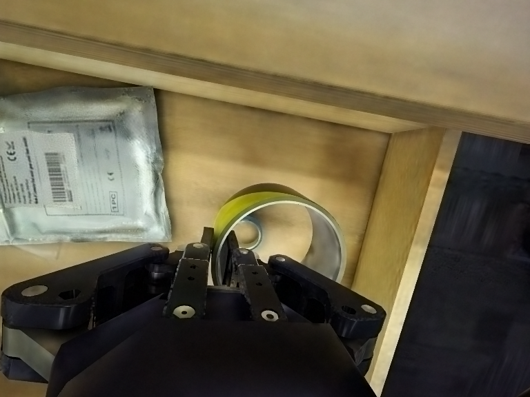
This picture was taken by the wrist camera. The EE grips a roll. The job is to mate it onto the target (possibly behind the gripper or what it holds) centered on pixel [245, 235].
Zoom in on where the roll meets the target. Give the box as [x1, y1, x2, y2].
[150, 140, 320, 310]
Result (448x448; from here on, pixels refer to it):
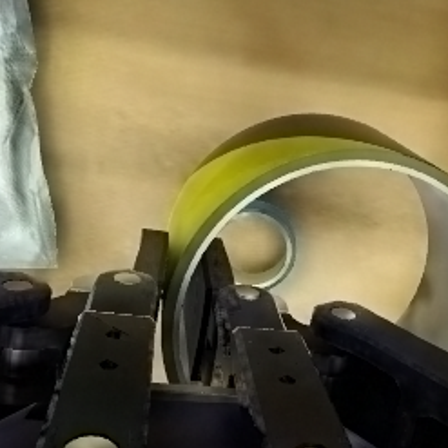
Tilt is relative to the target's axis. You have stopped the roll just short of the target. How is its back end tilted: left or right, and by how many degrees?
Right, 10°
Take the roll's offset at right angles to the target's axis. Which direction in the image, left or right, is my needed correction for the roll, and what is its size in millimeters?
Left, 19.1 mm
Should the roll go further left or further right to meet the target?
left
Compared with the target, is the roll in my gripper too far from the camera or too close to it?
It's too close to the camera.
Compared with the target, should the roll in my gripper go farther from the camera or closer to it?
It should go farther from the camera.
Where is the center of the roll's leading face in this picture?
(307, 251)
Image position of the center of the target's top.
(251, 251)
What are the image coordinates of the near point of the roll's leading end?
(322, 113)
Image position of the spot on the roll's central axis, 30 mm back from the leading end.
(327, 290)
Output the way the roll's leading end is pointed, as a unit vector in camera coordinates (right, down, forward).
[-0.18, -0.20, 0.96]
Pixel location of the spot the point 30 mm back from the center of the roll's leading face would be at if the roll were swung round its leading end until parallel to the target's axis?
(308, 288)
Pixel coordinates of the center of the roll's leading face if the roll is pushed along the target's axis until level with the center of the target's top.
(305, 208)
